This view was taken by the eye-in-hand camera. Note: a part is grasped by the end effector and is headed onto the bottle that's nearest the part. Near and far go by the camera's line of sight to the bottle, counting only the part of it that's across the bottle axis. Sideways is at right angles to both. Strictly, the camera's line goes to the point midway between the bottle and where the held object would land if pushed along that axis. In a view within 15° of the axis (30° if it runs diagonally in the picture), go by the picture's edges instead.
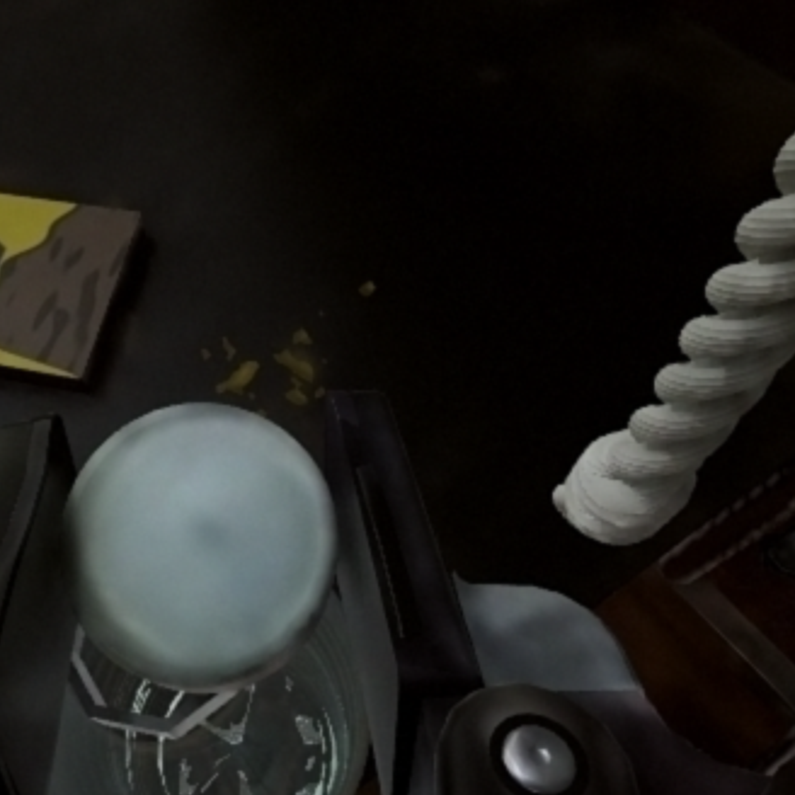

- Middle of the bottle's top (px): (149, 621)
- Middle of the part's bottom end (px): (205, 554)
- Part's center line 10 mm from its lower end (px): (196, 535)
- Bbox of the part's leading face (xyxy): [80, 434, 333, 693]
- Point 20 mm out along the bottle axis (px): (118, 577)
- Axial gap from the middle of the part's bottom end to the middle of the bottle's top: 7.1 mm
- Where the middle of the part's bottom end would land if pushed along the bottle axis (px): (211, 571)
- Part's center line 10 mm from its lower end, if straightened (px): (197, 526)

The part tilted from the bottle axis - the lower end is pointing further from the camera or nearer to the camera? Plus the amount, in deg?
Further, 4°

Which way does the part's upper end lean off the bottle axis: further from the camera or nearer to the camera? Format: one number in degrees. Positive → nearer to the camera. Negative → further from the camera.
+4

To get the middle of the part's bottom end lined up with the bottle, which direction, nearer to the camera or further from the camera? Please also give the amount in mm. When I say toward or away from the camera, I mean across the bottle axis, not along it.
Nearer, 1.8 mm

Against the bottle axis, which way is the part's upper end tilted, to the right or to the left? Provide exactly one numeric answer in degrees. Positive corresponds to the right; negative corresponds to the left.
-2

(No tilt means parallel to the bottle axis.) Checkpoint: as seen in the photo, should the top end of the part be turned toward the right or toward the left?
right
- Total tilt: 5°
